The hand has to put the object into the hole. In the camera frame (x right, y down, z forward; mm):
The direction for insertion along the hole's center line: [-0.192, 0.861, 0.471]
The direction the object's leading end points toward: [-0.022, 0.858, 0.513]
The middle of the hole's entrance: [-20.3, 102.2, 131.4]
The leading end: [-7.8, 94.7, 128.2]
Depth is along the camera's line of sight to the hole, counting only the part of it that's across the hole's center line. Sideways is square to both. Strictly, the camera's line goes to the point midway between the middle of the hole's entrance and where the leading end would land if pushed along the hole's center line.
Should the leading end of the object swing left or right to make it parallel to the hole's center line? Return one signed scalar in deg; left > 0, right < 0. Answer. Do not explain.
9
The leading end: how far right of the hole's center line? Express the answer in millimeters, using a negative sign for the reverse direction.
10
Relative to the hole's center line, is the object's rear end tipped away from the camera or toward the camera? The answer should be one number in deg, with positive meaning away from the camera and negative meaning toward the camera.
-4
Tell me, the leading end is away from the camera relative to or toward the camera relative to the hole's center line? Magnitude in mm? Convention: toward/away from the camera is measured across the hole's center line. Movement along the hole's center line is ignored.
away, 3 mm
